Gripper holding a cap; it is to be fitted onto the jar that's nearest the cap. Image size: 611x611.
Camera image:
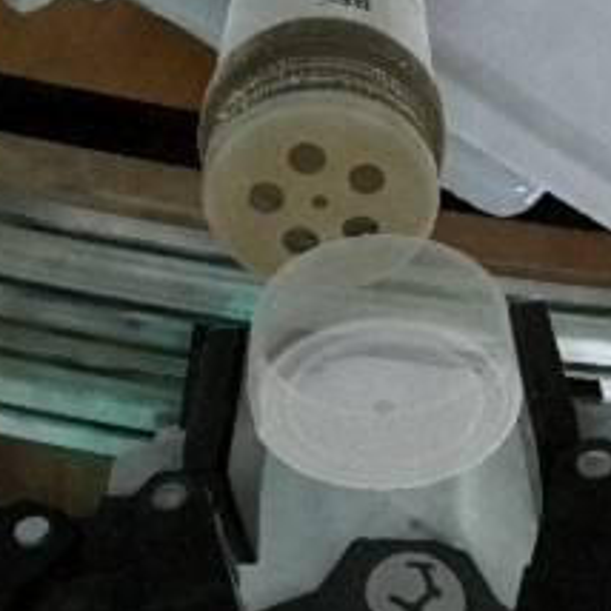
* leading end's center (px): [381, 331]
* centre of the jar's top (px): [320, 203]
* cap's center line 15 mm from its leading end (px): [383, 396]
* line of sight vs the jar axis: 36°
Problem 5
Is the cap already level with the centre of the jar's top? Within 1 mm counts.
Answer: no
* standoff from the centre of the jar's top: 8 mm
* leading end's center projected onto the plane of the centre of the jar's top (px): [379, 301]
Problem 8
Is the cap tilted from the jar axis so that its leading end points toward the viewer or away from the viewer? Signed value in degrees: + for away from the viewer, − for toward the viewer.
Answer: -3
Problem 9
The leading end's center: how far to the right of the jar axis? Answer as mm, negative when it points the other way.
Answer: 10
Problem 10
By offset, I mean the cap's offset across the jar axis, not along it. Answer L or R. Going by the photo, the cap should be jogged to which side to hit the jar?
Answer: L
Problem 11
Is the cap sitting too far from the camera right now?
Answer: Yes
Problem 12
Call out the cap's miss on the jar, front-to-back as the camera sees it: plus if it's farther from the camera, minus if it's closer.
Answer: +22 mm
